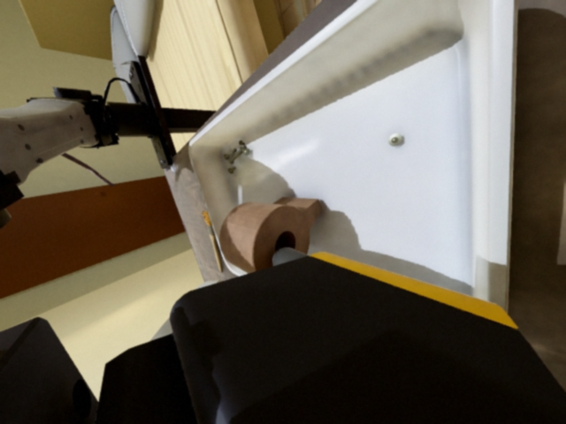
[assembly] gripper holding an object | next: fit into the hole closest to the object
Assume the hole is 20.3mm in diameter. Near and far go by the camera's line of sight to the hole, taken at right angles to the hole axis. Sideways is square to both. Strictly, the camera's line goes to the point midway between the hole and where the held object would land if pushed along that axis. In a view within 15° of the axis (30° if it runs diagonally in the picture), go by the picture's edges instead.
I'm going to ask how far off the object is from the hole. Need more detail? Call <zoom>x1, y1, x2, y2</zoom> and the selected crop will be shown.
<zoom>220, 200, 330, 310</zoom>
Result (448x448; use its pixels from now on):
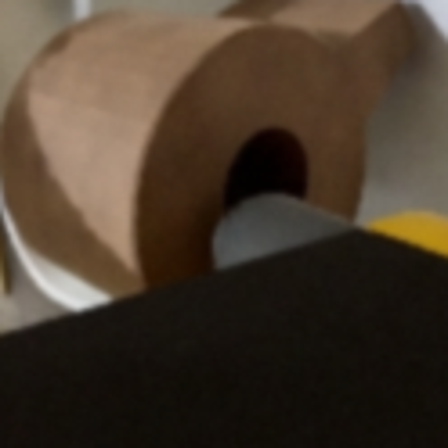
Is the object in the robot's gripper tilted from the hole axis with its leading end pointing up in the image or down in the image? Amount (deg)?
7 degrees up
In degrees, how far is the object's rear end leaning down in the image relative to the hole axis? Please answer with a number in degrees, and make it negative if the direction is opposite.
7
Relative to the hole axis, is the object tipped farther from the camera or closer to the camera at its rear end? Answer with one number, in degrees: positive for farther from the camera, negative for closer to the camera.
-12
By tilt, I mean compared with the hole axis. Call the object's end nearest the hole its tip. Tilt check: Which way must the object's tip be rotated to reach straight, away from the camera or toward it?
The tip must be rotated 12° toward the camera.
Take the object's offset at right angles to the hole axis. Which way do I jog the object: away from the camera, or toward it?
away
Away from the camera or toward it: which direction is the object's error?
Toward the camera.
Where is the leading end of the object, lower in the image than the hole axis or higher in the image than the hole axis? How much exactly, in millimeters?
9 mm lower
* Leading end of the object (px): (244, 234)
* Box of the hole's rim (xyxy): [224, 127, 308, 245]
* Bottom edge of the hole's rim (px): (248, 245)
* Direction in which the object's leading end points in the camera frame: [-0.52, -0.12, 0.84]
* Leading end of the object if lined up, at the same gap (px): (273, 188)
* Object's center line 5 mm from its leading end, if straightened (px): (266, 243)
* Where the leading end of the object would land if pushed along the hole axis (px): (239, 232)
